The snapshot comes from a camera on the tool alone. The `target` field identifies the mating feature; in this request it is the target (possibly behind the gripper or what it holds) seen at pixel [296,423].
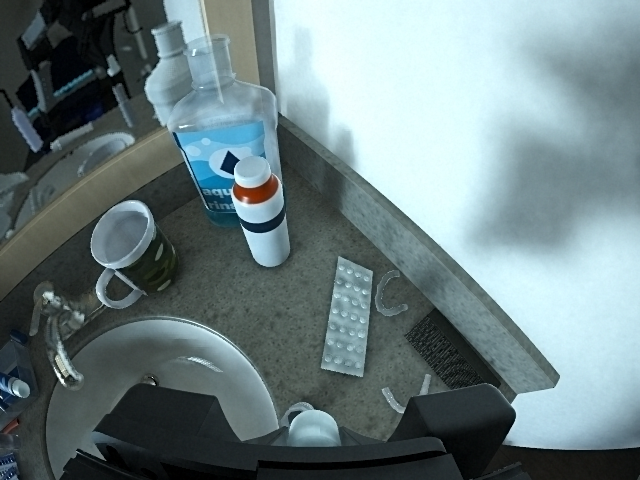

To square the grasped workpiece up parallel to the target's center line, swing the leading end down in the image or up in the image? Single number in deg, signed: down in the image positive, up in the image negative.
14.5
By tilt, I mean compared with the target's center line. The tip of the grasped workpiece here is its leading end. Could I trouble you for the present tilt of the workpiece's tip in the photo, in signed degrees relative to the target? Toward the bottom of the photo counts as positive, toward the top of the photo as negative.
-14.5°
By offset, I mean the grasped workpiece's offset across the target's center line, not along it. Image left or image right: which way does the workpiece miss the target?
Image right
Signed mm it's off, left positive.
-12.5 mm
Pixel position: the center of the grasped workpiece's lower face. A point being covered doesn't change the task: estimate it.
[313, 429]
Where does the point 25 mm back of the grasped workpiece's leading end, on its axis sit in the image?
[313, 444]
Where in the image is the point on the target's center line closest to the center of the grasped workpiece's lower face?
[294, 428]
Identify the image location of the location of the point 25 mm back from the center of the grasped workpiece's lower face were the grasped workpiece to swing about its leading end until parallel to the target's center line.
[313, 434]
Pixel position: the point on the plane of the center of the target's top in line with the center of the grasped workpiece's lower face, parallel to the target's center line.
[313, 424]
